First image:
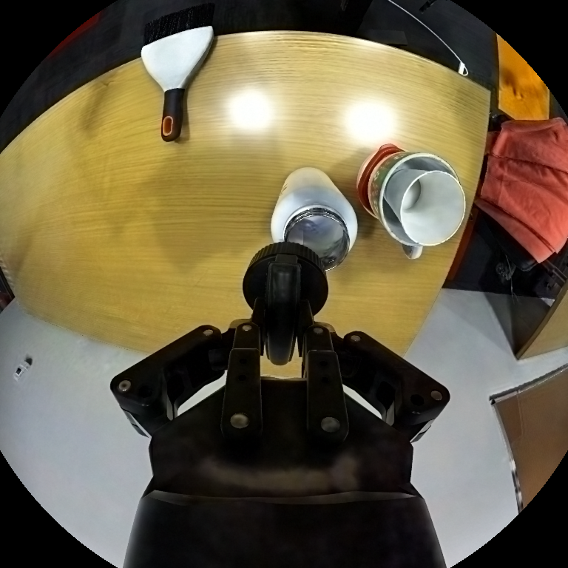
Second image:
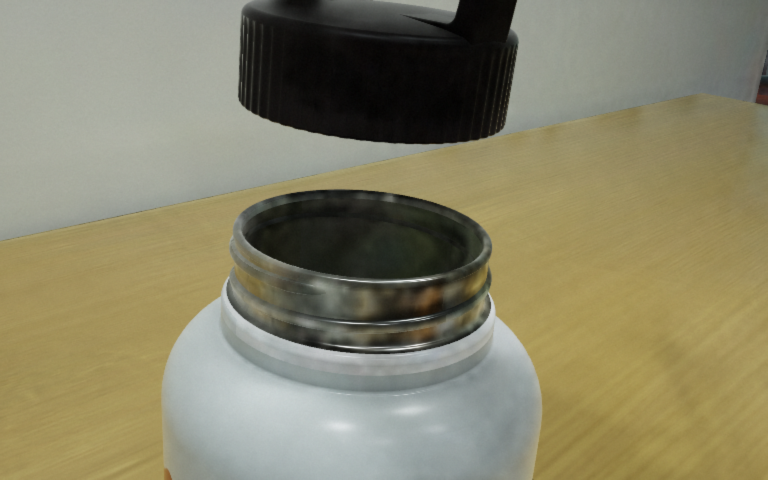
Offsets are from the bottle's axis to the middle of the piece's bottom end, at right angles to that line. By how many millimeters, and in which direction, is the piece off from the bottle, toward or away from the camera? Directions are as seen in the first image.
21 mm away from the camera

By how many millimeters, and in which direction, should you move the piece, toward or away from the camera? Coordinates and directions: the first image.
21 mm toward the camera

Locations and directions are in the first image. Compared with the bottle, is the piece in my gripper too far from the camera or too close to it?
It's too far from the camera.

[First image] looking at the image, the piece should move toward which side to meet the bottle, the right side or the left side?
the right side
